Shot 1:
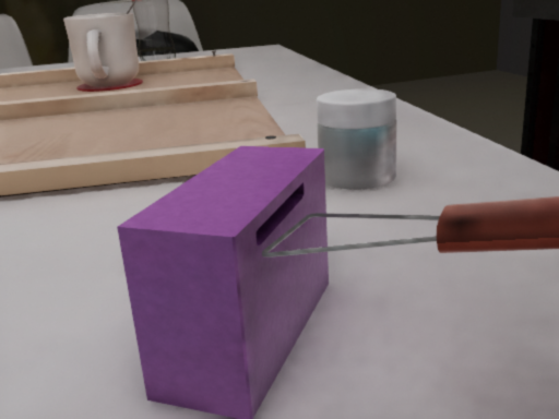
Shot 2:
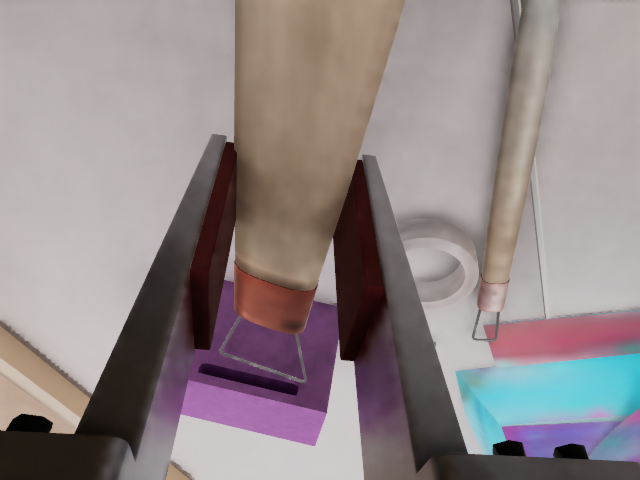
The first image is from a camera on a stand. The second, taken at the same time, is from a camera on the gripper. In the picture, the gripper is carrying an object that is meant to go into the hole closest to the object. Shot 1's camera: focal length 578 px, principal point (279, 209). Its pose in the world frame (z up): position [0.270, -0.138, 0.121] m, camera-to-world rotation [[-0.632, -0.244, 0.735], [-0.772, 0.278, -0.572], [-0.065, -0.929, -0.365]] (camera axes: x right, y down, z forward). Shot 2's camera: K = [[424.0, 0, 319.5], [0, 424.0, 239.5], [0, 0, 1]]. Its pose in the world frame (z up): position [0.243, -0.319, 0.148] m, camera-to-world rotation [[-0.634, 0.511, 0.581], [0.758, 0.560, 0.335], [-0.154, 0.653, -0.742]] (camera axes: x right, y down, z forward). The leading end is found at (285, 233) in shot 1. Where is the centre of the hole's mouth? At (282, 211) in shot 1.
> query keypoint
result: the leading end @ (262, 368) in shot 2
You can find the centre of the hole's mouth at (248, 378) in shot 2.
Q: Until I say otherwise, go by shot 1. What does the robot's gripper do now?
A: Tilt the object's tail end 7° toward the bottom of the picture and 6° further from the camera, pivoting on its leading end. Roll it 5° anticlockwise, as seen from its tail end. Move the object 6.7 mm toward the top of the picture and 2.3 mm further from the camera. Then guide it straight in.

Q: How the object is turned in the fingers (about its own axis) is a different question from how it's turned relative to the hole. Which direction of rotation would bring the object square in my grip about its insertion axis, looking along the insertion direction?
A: Counterclockwise
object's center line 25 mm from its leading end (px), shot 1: (362, 229)
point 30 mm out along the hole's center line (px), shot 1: (376, 218)
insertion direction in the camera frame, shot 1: [-0.94, -0.07, 0.34]
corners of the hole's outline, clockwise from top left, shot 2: (201, 362), (299, 385), (297, 396), (197, 372)
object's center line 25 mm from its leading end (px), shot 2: (266, 345)
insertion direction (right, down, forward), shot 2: [-0.15, 0.73, 0.67]
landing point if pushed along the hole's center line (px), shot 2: (262, 370)
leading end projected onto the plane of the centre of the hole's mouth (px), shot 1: (278, 232)

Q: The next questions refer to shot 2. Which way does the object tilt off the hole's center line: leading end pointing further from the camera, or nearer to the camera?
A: further

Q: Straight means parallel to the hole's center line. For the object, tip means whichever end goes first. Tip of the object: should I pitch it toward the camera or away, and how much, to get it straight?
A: Toward, 9°
